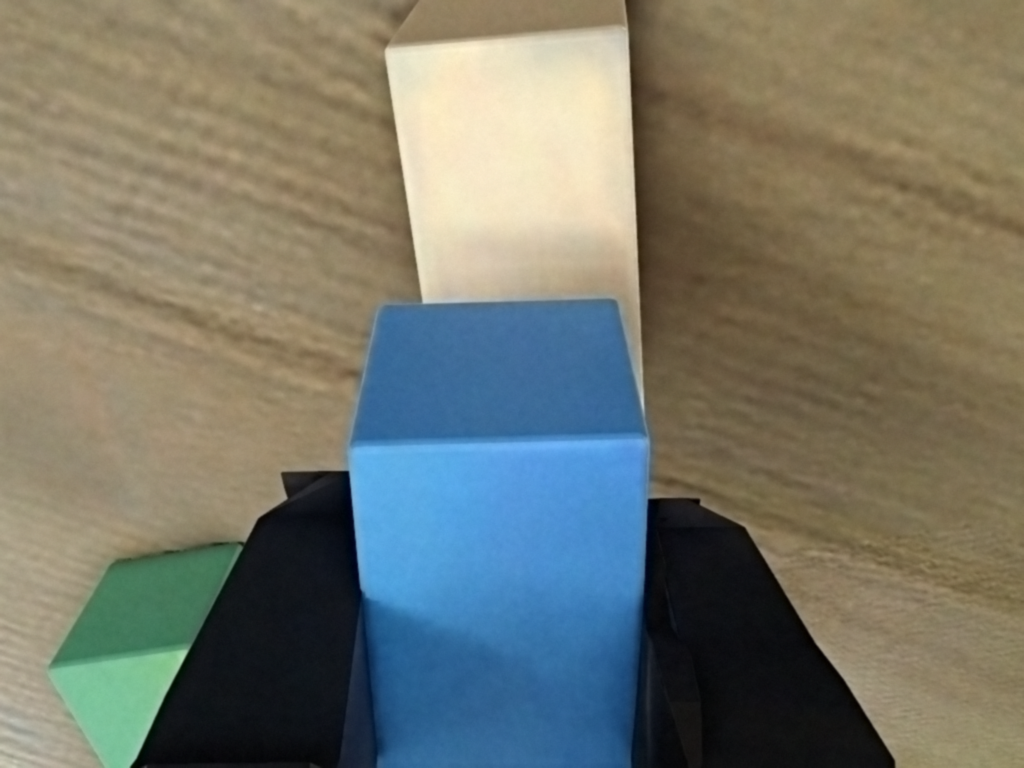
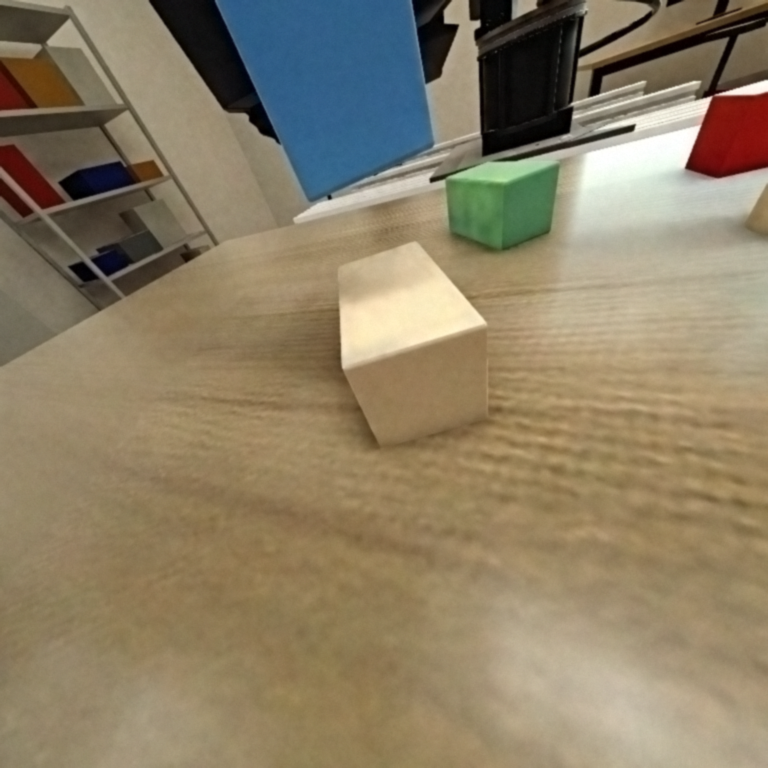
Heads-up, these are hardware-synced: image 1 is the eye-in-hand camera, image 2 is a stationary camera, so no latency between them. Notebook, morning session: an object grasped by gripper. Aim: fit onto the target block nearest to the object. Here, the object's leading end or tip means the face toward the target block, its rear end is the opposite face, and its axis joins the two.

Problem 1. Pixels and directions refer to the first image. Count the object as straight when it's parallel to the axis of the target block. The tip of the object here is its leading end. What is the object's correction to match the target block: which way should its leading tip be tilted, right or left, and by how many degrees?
Right, 4.6 degrees
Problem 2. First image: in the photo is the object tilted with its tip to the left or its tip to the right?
left
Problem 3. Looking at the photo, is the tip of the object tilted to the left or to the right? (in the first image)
To the left.
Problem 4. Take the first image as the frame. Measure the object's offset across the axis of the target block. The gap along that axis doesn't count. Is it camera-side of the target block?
No.
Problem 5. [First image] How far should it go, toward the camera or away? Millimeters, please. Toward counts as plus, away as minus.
+22 mm
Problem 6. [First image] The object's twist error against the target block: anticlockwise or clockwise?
The twist error is clockwise.
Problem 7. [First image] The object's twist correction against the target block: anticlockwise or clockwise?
The twist correction is anticlockwise.
